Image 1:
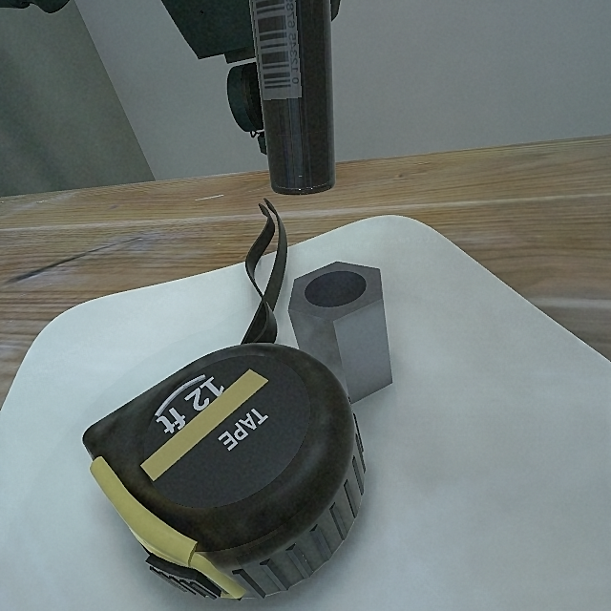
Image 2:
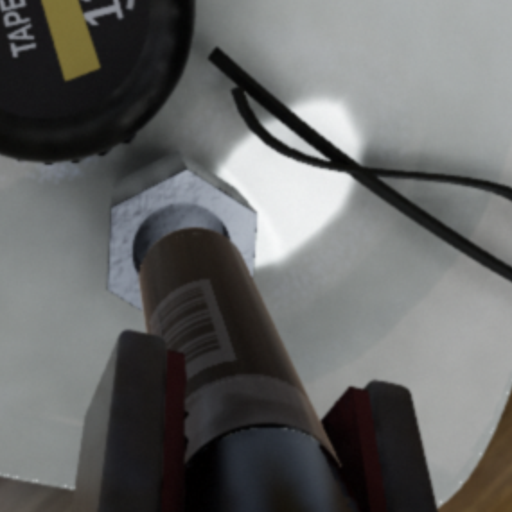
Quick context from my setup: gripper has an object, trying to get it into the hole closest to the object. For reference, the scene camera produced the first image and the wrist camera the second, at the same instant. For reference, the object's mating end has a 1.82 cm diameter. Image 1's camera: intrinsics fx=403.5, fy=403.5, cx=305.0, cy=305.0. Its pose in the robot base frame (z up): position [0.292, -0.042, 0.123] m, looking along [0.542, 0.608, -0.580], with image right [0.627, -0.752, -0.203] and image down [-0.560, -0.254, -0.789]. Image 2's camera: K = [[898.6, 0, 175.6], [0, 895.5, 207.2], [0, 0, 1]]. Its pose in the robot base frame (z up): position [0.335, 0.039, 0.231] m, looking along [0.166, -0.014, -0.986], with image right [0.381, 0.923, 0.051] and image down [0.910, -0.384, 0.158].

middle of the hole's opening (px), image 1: (335, 288)
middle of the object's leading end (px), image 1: (303, 188)
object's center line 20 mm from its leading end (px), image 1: (297, 109)
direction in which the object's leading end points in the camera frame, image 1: [0.07, 0.87, 0.48]
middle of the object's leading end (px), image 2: (191, 274)
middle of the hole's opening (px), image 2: (182, 252)
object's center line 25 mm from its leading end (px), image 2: (212, 344)
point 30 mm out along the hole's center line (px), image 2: (192, 287)
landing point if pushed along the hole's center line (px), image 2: (179, 234)
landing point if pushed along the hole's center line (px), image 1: (326, 293)

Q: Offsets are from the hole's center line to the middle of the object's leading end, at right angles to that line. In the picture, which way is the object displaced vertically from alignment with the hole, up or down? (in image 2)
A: Up

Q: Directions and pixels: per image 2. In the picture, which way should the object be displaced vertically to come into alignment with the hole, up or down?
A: Down

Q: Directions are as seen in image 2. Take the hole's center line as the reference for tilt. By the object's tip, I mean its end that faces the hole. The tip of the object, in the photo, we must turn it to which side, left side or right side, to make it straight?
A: right

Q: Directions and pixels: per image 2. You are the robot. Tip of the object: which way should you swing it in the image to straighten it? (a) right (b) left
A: a

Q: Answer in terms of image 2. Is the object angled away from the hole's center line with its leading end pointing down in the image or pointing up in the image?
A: up

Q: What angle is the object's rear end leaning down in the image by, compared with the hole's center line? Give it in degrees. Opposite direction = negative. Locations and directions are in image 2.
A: 10
